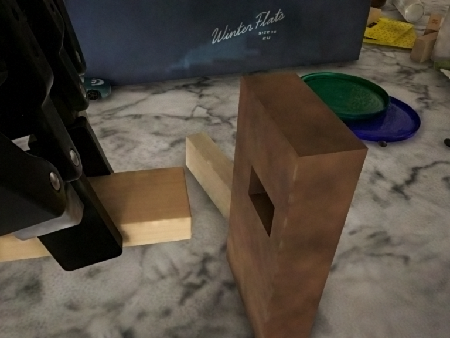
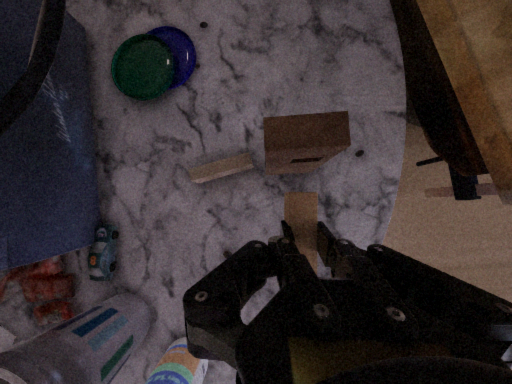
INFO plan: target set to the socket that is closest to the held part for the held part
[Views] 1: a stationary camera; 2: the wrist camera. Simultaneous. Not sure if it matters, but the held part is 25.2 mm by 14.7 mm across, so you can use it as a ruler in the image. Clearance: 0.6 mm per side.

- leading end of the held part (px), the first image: (187, 201)
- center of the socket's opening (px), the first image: (260, 200)
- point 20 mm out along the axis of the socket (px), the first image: (211, 207)
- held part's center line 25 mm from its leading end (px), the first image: (122, 208)
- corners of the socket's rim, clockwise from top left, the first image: (251, 164), (274, 207), (269, 238), (248, 194)
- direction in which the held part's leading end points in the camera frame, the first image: [0.98, -0.09, 0.18]
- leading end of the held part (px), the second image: (300, 192)
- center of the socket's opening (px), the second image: (306, 160)
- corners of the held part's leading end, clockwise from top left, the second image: (284, 192), (289, 191), (317, 192), (310, 193)
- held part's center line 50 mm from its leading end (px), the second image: (300, 249)
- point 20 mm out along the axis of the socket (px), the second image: (307, 182)
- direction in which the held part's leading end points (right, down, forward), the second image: [0.02, -1.00, 0.04]
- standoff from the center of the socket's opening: 28.0 mm
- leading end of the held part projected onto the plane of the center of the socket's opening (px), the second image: (298, 161)
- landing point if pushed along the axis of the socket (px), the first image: (254, 192)
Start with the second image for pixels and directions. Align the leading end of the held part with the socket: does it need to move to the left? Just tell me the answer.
no
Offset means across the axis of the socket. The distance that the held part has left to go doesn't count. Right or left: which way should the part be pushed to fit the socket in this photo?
It should be pushed to the right.
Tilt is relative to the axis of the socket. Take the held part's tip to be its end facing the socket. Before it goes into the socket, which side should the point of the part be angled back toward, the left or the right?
It should be angled back toward the left.
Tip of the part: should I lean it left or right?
Left.
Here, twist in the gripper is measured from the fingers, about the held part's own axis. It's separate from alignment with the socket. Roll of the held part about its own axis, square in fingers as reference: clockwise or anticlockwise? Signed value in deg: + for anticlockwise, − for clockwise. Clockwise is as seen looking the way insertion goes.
-9.9
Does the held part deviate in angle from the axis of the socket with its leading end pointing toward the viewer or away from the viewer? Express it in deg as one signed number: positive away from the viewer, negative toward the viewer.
-0.1
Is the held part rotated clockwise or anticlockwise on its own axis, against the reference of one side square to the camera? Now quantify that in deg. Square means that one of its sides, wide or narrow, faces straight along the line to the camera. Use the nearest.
clockwise, 21.4°
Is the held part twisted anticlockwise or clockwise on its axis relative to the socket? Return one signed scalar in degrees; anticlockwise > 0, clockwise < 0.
-11.0
